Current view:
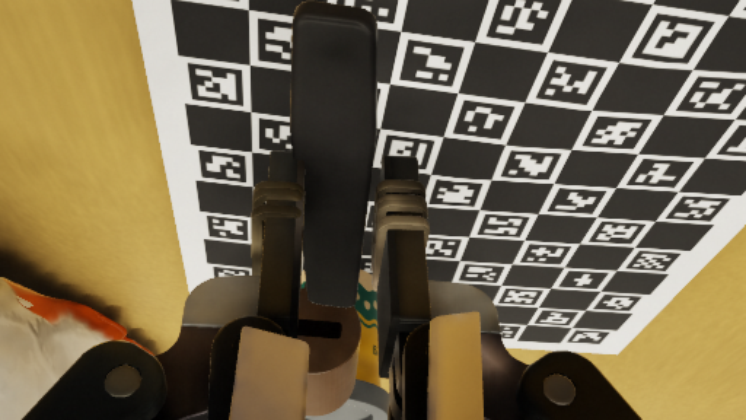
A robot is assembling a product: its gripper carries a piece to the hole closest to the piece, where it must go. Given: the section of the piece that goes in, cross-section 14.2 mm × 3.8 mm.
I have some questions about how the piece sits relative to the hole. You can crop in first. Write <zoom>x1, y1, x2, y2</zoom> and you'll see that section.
<zoom>240, 180, 410, 350</zoom>
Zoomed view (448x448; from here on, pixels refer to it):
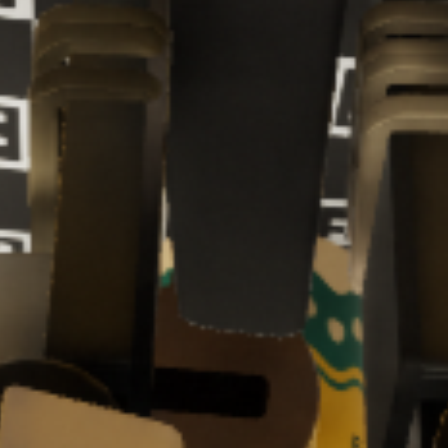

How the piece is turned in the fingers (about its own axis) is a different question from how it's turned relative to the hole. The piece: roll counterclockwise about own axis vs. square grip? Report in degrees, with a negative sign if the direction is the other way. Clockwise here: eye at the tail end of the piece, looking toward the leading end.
-7

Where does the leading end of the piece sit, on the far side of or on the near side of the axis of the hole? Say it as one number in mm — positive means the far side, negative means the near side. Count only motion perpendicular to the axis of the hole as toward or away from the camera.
1

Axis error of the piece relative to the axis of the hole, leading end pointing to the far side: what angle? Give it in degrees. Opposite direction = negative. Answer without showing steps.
0

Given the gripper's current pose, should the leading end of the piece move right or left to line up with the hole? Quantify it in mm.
left, 5 mm

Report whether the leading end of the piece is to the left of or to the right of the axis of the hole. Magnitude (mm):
right, 5 mm
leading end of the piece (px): (244, 319)
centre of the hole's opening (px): (196, 391)
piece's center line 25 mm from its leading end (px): (246, 203)
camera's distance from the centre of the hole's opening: 22.5 cm
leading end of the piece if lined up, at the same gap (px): (195, 324)
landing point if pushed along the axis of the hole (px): (242, 386)
